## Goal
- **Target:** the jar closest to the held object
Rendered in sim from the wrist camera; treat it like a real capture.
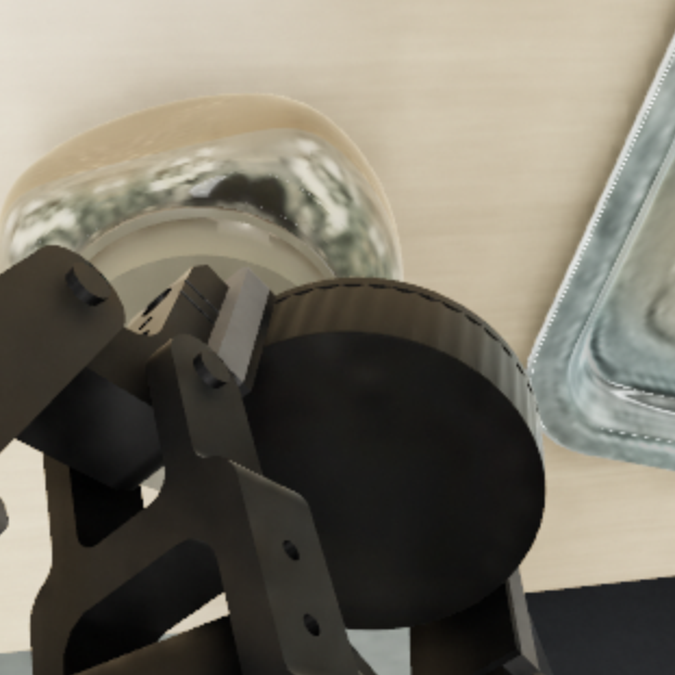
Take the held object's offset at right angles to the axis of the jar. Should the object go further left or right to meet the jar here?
left
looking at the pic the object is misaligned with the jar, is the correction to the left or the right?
to the left
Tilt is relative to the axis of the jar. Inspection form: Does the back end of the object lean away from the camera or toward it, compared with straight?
The back end leans 2° toward the camera.
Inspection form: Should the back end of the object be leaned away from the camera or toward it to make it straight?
The back end should be leaned 2° away from the camera.
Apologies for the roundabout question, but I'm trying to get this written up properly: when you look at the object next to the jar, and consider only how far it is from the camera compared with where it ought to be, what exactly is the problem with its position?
It's too far from the camera
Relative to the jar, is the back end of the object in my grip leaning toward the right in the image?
No
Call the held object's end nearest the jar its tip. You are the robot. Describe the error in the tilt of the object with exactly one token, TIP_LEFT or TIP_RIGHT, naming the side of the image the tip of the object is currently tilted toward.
TIP_RIGHT
